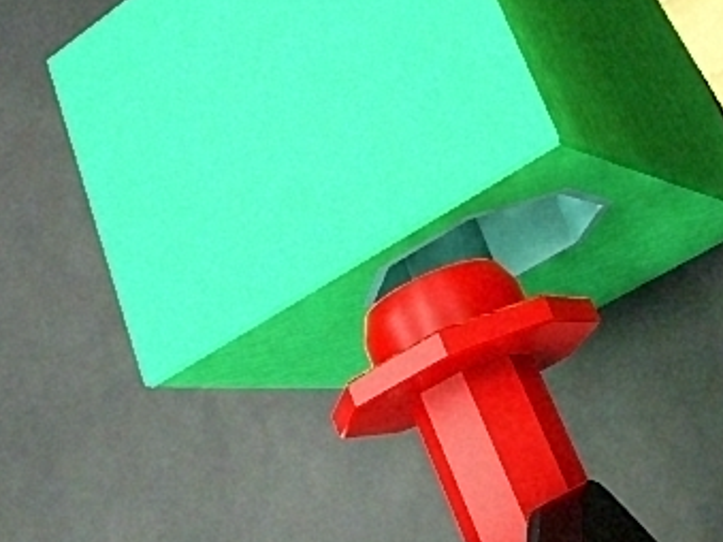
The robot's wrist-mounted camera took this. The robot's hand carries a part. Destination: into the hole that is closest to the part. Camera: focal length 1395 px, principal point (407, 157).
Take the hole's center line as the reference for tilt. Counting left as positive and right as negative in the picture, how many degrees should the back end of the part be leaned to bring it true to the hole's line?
2°
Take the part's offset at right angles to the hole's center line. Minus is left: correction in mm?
7.7 mm
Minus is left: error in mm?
-7.7 mm
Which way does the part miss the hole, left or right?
left
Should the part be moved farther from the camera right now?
Yes
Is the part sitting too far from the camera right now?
No
